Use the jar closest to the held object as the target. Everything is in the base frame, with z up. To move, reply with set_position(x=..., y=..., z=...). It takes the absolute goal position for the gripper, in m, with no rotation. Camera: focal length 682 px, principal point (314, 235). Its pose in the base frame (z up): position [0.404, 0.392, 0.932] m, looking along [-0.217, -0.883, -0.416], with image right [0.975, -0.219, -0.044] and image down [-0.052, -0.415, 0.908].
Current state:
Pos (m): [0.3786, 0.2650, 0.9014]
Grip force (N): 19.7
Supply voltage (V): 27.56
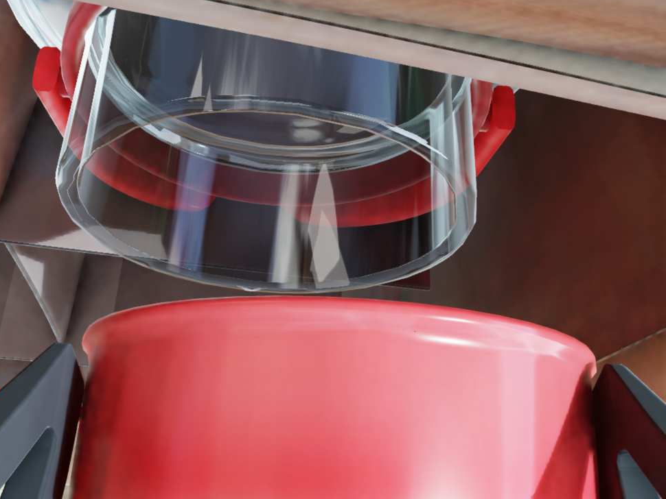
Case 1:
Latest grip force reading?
19.7 N

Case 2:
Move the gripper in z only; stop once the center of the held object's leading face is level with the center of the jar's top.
set_position(x=0.3786, y=0.2650, z=0.8697)
